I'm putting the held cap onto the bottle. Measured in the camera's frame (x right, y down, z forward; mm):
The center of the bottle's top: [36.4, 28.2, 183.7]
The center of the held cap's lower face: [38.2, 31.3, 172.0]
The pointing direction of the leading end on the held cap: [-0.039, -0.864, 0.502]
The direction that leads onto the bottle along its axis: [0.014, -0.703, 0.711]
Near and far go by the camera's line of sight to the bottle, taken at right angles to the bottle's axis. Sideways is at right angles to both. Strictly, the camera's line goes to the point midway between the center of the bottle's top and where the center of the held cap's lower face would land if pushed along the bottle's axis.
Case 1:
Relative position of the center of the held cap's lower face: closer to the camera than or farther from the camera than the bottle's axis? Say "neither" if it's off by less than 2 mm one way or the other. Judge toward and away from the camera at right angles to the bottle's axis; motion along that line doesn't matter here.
closer
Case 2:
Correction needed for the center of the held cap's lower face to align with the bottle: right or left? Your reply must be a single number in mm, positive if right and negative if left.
-3
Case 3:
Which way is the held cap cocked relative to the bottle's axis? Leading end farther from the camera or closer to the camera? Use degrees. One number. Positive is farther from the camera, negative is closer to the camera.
-15
